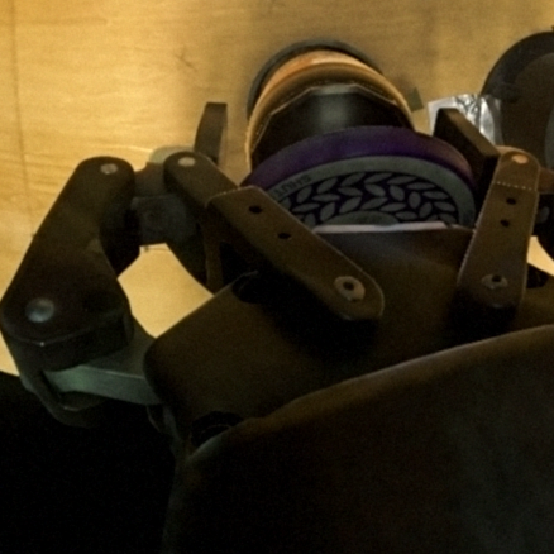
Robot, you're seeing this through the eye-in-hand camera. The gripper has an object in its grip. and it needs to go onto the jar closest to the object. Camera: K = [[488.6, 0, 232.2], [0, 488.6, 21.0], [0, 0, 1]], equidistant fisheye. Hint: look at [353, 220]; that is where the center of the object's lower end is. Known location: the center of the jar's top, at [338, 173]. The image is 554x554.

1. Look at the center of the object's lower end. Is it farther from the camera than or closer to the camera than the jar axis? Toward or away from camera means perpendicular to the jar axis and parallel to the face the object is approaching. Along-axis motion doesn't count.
Farther
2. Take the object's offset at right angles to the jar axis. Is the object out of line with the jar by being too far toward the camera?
No
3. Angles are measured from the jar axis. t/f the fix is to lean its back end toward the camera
true
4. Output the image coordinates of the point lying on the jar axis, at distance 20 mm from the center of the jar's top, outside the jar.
[343, 191]
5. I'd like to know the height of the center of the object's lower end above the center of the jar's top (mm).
38 mm
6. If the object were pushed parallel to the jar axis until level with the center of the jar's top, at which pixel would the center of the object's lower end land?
[342, 179]
